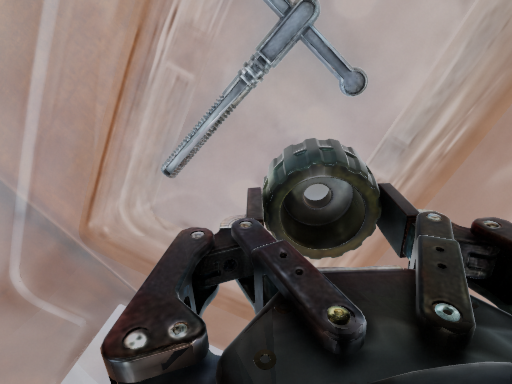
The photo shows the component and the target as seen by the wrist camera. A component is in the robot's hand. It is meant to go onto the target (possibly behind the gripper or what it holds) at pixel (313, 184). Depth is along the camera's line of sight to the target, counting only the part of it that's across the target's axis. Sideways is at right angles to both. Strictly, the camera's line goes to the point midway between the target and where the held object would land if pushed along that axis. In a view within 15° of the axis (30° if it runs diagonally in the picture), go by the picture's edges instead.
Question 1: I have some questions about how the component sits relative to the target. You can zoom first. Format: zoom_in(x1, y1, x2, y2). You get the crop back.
zoom_in(220, 110, 390, 280)
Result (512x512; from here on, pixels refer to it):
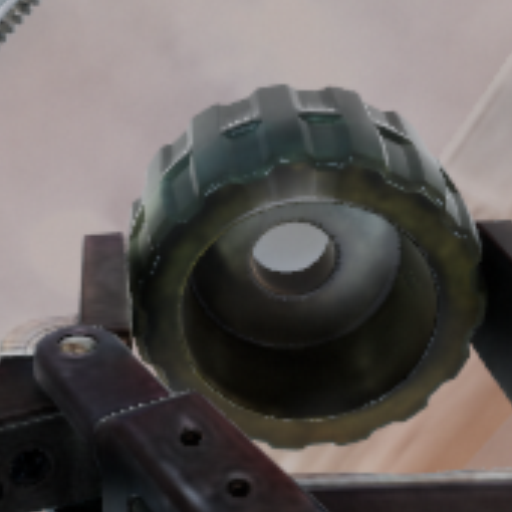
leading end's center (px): (287, 235)
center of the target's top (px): (282, 223)
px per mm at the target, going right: 5.2
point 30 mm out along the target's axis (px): (303, 287)
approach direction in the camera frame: [0.05, -0.38, 0.92]
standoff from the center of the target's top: 6.6 mm
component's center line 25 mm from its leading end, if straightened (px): (306, 290)
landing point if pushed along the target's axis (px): (283, 222)

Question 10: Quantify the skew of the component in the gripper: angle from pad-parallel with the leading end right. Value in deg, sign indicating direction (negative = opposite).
4

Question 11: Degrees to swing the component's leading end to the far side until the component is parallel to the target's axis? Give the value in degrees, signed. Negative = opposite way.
5
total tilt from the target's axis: 6°
